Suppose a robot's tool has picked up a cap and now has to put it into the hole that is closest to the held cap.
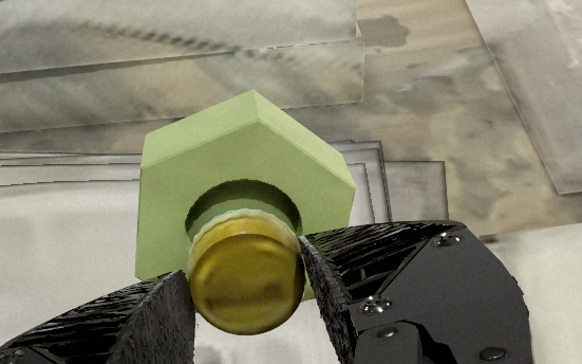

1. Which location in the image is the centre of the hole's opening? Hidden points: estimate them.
(243, 233)

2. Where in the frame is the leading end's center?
(245, 261)

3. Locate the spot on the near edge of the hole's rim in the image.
(237, 179)

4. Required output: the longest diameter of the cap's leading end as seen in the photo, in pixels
114 px

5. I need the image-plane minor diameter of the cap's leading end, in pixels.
103 px

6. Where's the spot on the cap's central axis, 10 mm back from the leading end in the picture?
(247, 279)

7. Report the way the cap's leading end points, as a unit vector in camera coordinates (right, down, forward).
[-0.10, -0.41, 0.91]

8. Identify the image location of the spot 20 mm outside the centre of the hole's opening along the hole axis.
(248, 272)

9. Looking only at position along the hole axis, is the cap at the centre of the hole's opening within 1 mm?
No

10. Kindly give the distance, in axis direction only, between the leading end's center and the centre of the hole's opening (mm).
17.3 mm

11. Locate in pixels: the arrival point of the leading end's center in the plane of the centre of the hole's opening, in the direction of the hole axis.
(241, 228)

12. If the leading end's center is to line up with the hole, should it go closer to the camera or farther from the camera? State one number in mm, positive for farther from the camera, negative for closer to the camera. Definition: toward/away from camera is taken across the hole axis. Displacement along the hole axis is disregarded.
1.6

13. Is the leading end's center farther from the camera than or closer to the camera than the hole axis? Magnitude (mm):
Closer, 1.6 mm

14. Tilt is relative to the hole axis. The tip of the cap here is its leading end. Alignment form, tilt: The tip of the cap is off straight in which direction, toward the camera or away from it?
The tip is off straight by 6° away from the camera.

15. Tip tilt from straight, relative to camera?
6° away from the camera.
